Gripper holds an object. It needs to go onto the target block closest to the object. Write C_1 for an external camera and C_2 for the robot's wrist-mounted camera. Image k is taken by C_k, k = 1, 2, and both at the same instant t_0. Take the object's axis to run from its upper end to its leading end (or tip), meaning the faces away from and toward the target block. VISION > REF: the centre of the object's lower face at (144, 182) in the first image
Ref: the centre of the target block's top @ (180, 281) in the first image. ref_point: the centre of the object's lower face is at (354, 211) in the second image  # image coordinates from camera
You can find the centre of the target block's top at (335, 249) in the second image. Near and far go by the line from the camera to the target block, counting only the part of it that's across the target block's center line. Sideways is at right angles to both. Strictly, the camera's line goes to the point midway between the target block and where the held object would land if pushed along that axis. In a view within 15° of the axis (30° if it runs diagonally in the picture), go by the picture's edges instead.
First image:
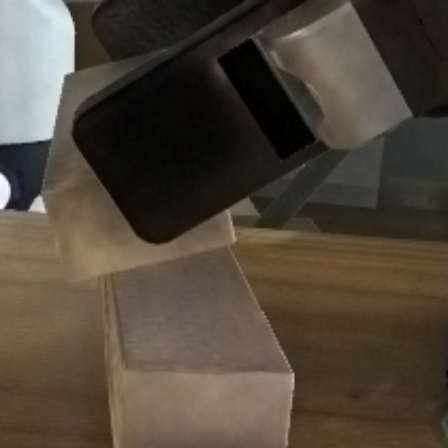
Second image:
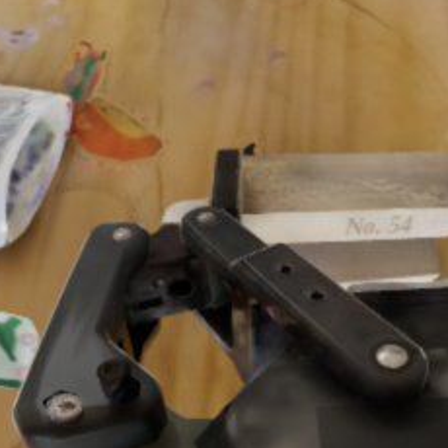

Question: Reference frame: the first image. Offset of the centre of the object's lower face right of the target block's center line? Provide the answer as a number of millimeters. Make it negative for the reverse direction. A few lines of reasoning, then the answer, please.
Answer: Leading end at (144, 182), target block at (180, 281)
Gap along the axis ≈ 16.8 mm
Pushed straight on, it lands at (139, 273)
Its miss has a component of 41.6 px left
Scale that way ≈ 5.63 px/mm
Offset = 41.6 / 5.63 = 7.4 mm
=> -7.4

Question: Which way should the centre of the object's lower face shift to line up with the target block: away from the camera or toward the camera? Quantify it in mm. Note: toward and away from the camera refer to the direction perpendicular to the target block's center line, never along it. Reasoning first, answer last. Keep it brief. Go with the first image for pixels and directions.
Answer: The first image: leading end at (144, 182), target block at (180, 281)
The second image: leading end at (354, 211), target block at (335, 249)
Let g be the gap along the axis, d the offset away from the first image's camera, and s the offset to the right in the first image
s ≈ -7.4 mm
In the first image it looks 16.8 mm out along the axis: 0.94 g + 0.34 d + 0.01 s = 16.8
In the second image it looks -1.0 mm across the axis (right is positive): 0.87 d + 0.49 s = -1.0
Solving: g = 16.9 mm, d = 3.0 mm
=> Toward, 3.0 mm

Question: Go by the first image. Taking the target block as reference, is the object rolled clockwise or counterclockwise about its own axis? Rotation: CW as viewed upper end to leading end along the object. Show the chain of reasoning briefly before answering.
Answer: Across its leading end, its midline runs from (76, 199) to (214, 165)
Matched to the target block, that would run from (76, 201) to (213, 164)
So it's rolled about 4° clockwise
=> Clockwise

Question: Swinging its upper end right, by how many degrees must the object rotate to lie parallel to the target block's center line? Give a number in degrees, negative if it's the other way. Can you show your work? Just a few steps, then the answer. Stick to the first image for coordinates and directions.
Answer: Leading end at (144, 182)
10 mm back along its center line: (130, 128)
If it were straight, that would be at (147, 126)
The difference has a component of 17.1 px left
At about 5.83 px/mm, that's 17.1 / 5.83 = 2.9 mm
Its upper end leans asin(2.9 / 10) = 17° that way, so its leading end points right
=> 17

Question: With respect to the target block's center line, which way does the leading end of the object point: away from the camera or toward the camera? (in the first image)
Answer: Away

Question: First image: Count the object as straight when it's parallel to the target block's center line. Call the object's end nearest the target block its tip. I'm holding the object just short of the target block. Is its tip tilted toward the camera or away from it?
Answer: Away from the camera.
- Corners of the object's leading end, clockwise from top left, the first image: (82, 140), (198, 111), (237, 245), (67, 285)
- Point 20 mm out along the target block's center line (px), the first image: (188, 171)
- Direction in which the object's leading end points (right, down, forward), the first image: [0.26, 0.90, 0.36]
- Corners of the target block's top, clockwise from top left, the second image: (223, 221), (428, 210), (442, 275), (227, 292)
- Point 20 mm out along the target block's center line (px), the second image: (348, 228)
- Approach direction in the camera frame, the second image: [-0.09, 0.46, 0.88]
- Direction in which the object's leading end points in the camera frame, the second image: [-0.02, 0.70, 0.71]
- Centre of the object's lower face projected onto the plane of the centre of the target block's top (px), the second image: (343, 230)
